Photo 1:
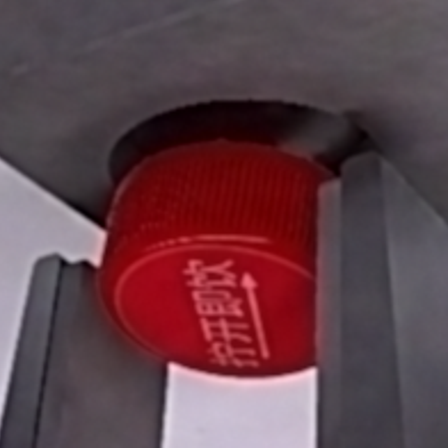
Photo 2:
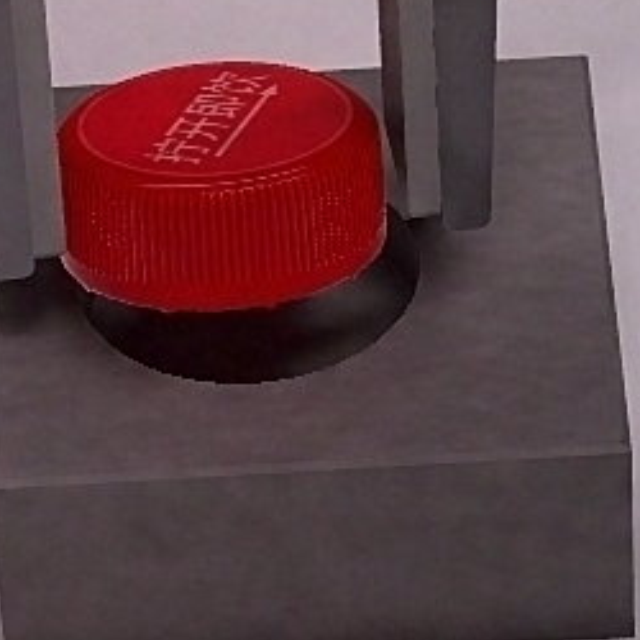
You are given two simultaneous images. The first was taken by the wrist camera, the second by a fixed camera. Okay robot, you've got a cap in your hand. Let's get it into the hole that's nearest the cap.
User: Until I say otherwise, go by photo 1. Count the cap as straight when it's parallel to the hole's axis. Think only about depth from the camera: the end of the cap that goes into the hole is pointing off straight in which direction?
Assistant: Away from the camera
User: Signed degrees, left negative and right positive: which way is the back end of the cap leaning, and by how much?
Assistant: -7.2°
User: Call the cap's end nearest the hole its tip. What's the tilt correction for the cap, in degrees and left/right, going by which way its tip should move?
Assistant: 7.2° left
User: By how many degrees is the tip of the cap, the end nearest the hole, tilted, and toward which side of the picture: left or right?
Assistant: 7.2° to the right
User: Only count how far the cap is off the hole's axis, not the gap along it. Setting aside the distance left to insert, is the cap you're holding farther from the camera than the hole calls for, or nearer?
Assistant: Farther
